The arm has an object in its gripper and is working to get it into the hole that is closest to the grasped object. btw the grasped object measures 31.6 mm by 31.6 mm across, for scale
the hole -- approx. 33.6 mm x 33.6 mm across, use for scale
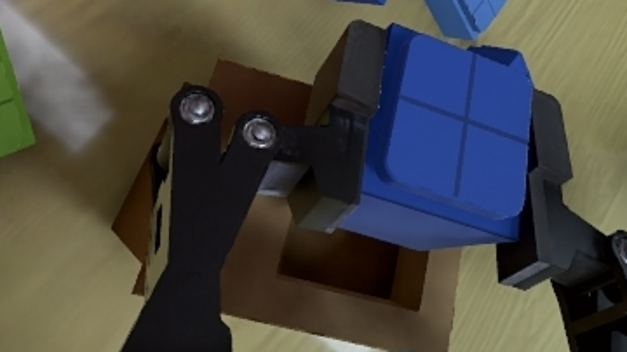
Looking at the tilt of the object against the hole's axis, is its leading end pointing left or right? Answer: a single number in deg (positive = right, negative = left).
-8
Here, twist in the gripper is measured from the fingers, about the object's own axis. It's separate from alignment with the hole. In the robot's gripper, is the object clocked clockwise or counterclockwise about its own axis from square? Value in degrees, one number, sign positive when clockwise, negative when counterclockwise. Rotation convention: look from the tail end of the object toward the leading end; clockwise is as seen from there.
0
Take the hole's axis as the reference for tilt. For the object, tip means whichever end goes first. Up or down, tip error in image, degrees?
Down 3°
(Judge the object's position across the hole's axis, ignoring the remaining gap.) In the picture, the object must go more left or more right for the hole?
More left
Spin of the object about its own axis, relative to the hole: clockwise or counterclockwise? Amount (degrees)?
clockwise, 1 degree
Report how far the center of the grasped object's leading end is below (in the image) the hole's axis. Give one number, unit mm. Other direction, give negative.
-11.5
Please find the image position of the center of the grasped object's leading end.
(373, 162)
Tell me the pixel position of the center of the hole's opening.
(365, 215)
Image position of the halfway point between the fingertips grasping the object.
(437, 94)
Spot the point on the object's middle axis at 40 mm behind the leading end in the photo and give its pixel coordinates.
(456, 124)
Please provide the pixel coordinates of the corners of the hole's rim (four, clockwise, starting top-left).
(315, 126), (444, 161), (419, 312), (274, 278)
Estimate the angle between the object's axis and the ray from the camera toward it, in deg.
24 degrees
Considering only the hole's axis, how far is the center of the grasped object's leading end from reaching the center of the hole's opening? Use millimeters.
Can't tell exactly from nearly end-on: about 0 to 15 mm. A side view would help.
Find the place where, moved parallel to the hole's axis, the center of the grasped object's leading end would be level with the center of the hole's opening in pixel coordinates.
(369, 164)
